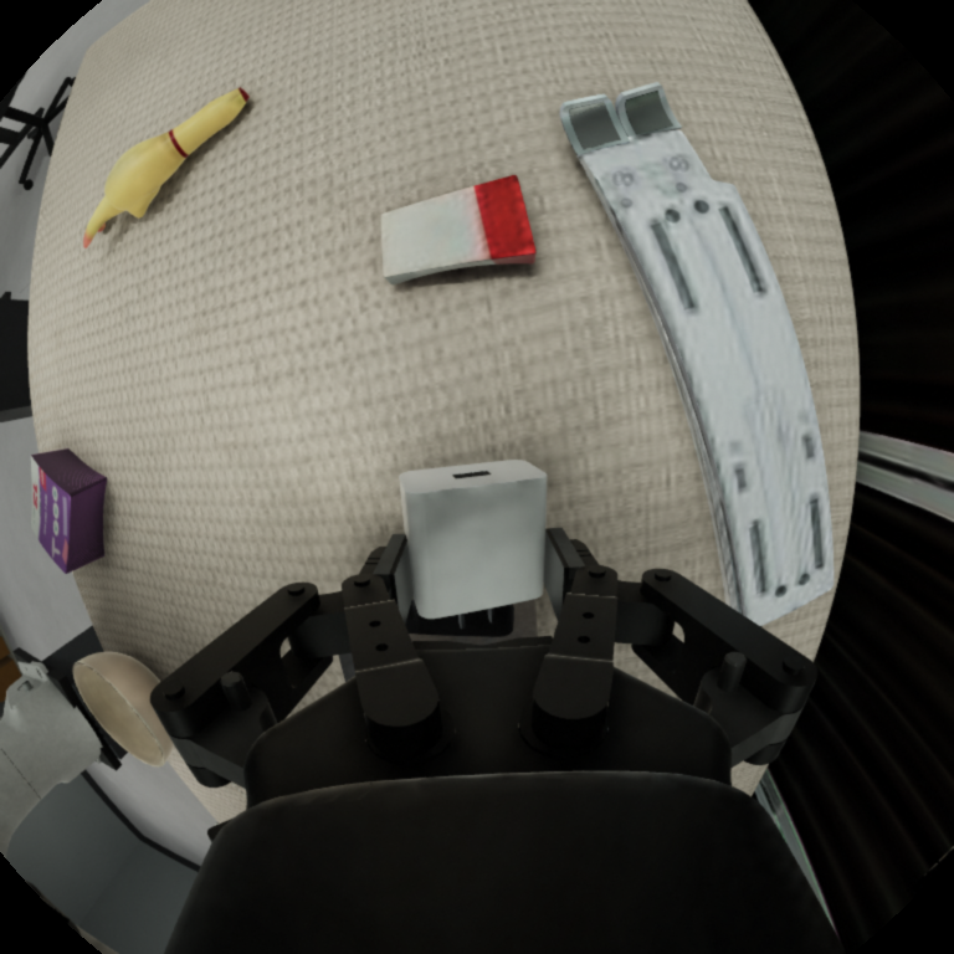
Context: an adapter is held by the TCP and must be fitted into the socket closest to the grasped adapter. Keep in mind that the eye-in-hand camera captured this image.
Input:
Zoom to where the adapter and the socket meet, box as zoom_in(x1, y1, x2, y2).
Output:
zoom_in(390, 390, 710, 710)
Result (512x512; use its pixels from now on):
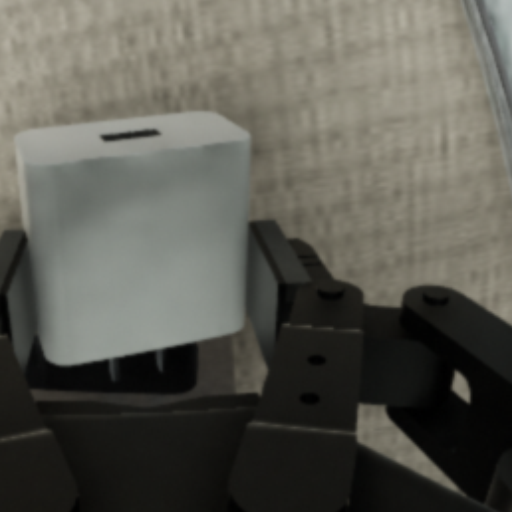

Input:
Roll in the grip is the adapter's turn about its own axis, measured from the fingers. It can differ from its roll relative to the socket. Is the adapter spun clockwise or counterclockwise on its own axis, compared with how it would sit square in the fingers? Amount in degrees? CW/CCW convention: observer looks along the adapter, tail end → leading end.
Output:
counterclockwise, 15°

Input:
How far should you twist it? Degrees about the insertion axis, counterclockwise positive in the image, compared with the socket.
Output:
-22

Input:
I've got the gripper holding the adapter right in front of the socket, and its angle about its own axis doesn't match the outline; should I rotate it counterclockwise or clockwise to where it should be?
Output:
Rotate it 22° clockwise.

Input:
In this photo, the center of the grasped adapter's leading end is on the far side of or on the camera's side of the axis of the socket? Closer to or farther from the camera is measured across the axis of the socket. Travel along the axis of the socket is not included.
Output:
camera's side

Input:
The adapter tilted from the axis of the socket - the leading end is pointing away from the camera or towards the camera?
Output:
away

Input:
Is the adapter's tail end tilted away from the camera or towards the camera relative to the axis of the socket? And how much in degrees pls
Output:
towards, 4°

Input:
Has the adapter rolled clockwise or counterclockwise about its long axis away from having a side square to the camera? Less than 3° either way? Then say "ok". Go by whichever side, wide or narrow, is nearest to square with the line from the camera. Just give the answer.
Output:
counterclockwise
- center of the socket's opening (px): [102, 363]
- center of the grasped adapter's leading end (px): [138, 375]
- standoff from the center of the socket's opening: 1 mm
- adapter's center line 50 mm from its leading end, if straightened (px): [129, 192]
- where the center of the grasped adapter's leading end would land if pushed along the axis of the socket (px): [138, 376]
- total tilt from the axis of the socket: 4°
